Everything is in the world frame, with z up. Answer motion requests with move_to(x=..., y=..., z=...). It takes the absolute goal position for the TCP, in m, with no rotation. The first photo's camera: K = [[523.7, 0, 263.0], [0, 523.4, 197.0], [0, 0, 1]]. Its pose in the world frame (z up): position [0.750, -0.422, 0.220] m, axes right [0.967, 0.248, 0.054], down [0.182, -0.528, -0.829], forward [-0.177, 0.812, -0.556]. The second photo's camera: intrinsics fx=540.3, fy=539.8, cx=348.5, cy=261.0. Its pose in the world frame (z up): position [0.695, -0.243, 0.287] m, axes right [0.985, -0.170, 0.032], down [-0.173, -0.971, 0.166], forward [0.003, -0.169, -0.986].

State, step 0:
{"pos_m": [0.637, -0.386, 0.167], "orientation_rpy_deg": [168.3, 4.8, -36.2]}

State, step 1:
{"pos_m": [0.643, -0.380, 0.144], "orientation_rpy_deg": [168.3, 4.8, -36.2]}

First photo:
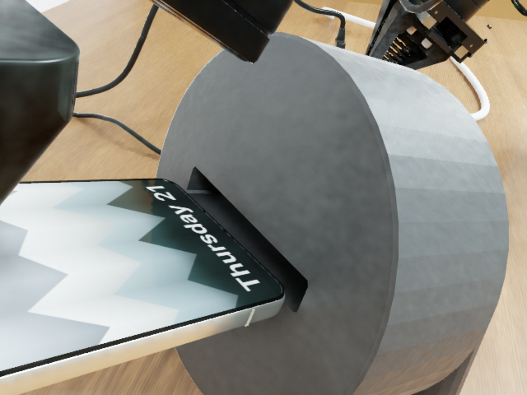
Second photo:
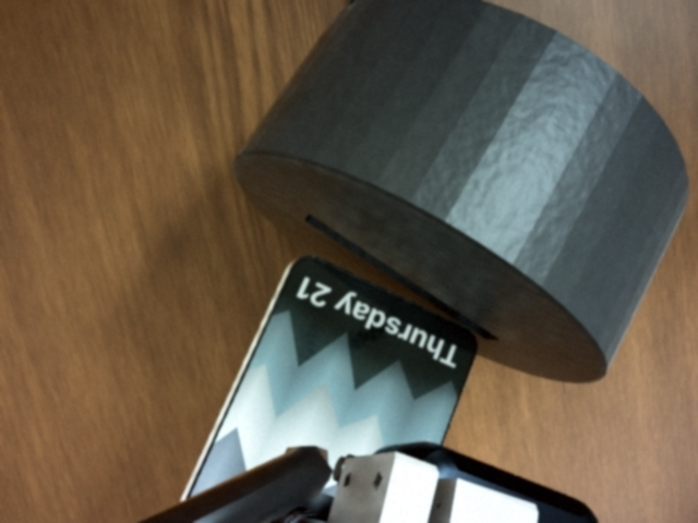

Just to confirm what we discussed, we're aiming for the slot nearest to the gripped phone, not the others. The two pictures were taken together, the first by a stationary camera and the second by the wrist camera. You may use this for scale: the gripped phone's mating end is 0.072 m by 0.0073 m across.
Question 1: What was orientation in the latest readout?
[168.3, 4.8, -36.2]

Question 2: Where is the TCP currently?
[0.643, -0.380, 0.144]
